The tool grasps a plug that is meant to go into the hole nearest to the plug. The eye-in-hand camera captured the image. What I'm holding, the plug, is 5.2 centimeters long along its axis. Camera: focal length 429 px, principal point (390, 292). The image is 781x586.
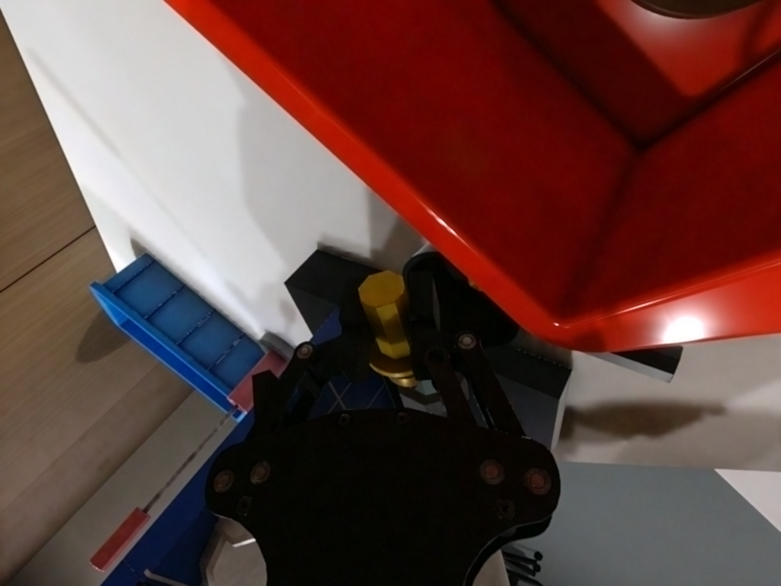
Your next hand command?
Move the plug 7.7 mm to the right and 1.3 mm further from the camera. Then slide it straight in.
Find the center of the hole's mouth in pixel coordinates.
(429, 372)
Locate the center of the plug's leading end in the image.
(409, 371)
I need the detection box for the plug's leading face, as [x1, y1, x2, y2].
[390, 354, 428, 388]
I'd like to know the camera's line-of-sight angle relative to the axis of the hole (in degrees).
33
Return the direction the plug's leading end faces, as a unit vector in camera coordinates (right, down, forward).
[0.21, 0.65, 0.73]
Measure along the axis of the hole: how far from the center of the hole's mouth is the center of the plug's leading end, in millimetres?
6.4 mm
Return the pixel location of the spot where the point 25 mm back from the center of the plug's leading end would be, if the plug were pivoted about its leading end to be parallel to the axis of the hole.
(398, 335)
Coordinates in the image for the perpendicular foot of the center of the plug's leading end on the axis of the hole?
(427, 363)
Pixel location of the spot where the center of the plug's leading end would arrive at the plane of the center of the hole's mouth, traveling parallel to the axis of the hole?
(412, 379)
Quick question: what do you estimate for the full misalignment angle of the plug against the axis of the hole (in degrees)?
1
